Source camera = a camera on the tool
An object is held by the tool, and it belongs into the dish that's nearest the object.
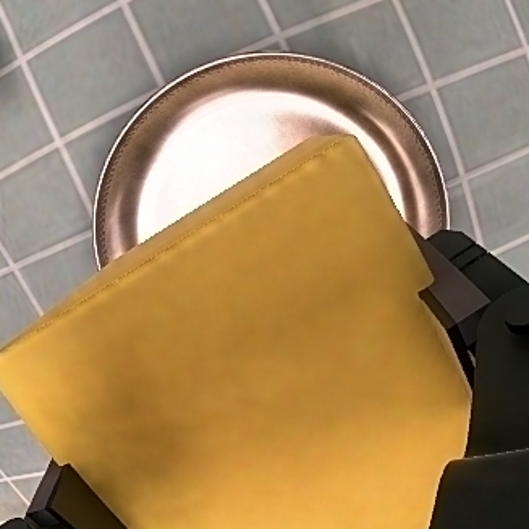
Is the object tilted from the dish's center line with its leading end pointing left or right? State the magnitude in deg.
Right, 2°

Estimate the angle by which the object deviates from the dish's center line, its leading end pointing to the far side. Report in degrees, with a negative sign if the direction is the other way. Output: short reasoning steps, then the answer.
Leading end at (269, 305)
50 mm back along its center line: (264, 392)
If it were straight, that would be at (277, 411)
The difference has a component of 19.9 px to the near side
At about 3.96 px/mm, that's 19.9 / 3.96 = 5.0 mm
Its back end leans asin(5.0 / 50) = 6° that way, so its leading end points to the far side
Answer: 6

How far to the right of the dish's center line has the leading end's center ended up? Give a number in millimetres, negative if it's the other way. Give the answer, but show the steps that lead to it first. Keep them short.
Leading end at (269, 305), dish at (272, 243)
Gap along the axis ≈ 40.2 mm
Pushed straight in, it lands at (265, 258)
Its miss has a component of 8.2 px left
Scale that way ≈ 2.7 px/mm
Offset = 8.2 / 2.7 = 3.0 mm
Answer: -3.0

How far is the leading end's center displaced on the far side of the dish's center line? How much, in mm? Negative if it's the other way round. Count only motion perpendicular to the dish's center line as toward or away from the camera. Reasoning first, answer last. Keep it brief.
Leading end at (269, 305), dish at (272, 243)
Gap along the axis ≈ 40.2 mm
Pushed straight in, it lands at (265, 258)
Its miss has a component of 14.9 px to the far side
Scale that way ≈ 2.55 px/mm
Offset = 14.9 / 2.55 = 5.8 mm
Answer: 5.8

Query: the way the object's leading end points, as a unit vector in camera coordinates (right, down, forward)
[0.14, -0.18, 0.97]

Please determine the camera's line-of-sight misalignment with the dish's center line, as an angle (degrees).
18°

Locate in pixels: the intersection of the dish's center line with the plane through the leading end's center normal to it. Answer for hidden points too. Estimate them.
(278, 286)

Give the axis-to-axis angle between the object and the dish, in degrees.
6°
